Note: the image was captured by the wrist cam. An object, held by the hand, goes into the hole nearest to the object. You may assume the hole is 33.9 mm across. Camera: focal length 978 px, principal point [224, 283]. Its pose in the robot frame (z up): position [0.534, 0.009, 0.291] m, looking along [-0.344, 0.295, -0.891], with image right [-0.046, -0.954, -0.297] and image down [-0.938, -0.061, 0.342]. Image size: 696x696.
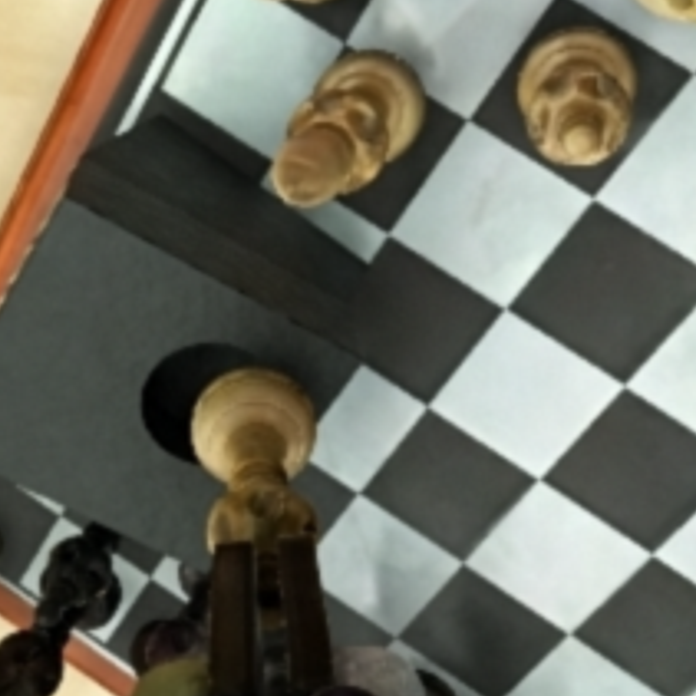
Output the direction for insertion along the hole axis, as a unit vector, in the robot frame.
[0.05, 0.30, -0.95]
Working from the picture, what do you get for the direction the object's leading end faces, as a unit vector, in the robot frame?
[0.02, 0.30, -0.95]
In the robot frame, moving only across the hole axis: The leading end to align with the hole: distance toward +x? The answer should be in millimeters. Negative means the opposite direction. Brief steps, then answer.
Move to the right ≈ -9.8 mm, along [-0.01, -0.95, -0.31]
Move away from the viewer ≈ -0.5 mm, along [-1.00, 0.03, -0.05]
x: -9.8 × -0.01 + -0.5 × -1.0 = 0.6 mm
Answer: 0.6
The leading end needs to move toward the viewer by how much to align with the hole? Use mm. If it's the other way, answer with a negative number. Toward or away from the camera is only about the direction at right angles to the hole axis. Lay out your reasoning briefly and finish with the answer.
Leading end at [253, 420], hole at [211, 405]
Gap along the axis ≈ 6.6 mm
Pushed straight in, it lands at [252, 406]
Its miss has a component of 1.7 px away from the viewer
Scale that way ≈ 3.63 px/mm
Offset = 1.7 / 3.63 = 0.5 mm
Answer: 0.5
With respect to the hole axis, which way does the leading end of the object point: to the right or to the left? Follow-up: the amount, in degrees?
0 deg
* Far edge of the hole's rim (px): [213, 465]
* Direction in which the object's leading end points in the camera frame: [-0.01, -0.36, 0.93]
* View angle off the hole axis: 30 deg
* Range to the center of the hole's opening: 23.6 cm
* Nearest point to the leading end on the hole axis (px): [211, 420]
